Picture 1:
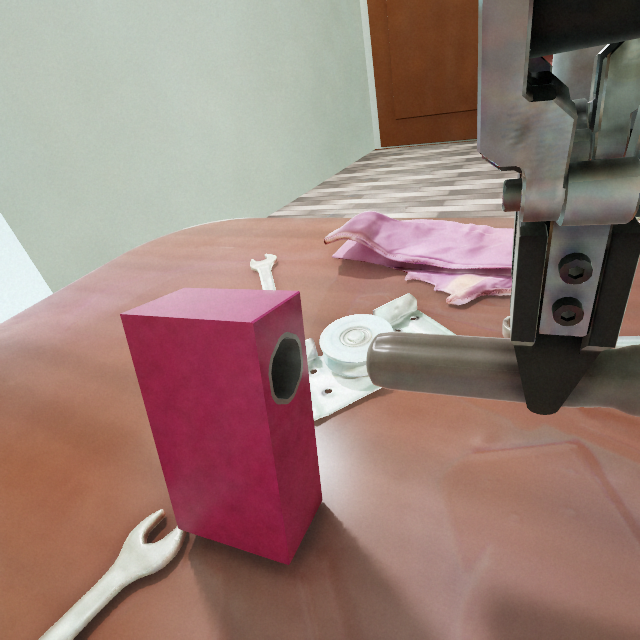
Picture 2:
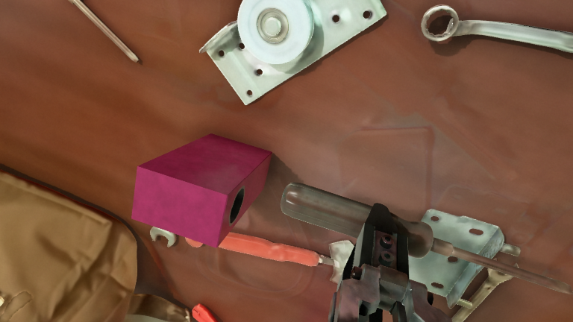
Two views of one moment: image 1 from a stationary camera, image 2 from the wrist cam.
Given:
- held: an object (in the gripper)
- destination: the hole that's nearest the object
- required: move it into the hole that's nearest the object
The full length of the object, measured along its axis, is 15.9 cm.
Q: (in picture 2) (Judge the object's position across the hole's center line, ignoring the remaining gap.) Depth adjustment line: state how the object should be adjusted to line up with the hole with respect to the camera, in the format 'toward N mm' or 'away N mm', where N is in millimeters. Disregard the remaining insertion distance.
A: away 5.6 mm

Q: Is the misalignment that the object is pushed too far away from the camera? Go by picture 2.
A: No

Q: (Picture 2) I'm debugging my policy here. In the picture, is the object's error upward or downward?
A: Upward

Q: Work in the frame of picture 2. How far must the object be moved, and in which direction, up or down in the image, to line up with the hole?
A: 13.9 mm down
